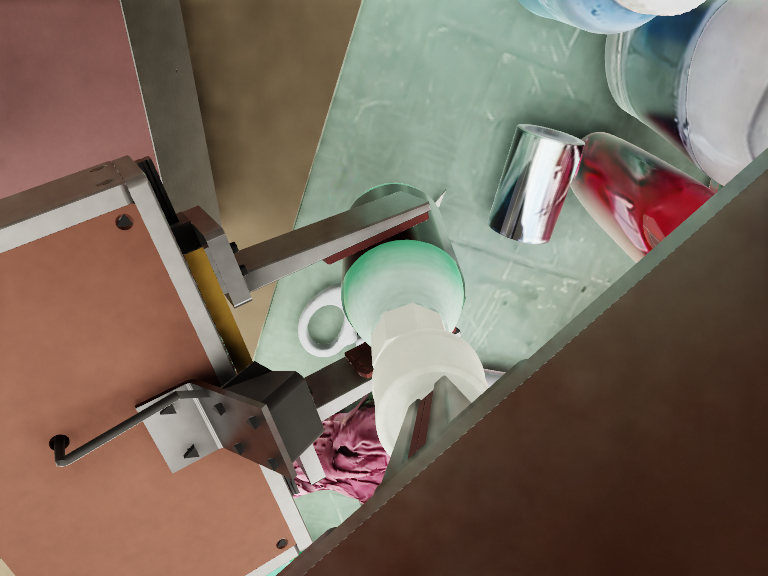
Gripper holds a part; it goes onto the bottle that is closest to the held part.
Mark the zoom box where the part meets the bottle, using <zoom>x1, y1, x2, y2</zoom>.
<zoom>290, 210, 520, 440</zoom>
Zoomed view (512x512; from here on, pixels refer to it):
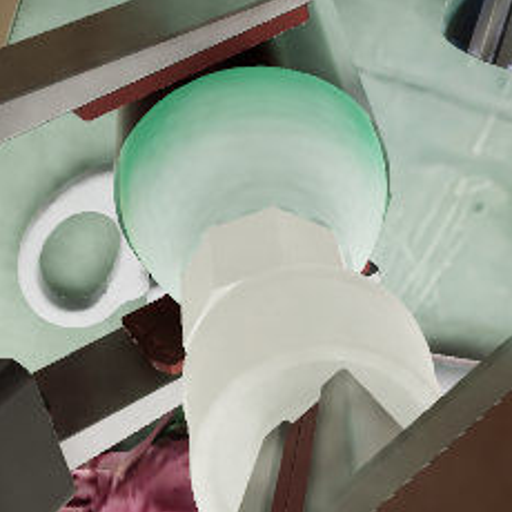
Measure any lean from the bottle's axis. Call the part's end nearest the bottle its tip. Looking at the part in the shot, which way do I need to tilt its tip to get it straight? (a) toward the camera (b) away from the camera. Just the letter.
a
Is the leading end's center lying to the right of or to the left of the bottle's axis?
Right
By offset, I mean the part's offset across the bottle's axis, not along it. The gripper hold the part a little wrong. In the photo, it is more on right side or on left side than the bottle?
Right side
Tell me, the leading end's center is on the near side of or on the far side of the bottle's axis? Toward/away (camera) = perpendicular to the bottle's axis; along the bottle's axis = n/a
Near side
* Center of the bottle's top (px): (277, 347)
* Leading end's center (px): (306, 378)
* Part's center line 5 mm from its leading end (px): (309, 393)
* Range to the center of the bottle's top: 19.0 cm
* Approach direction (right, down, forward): [-0.04, -0.46, 0.89]
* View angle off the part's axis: 23°
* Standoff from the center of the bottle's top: 15.7 mm
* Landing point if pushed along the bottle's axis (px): (293, 309)
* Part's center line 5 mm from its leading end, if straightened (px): (310, 402)
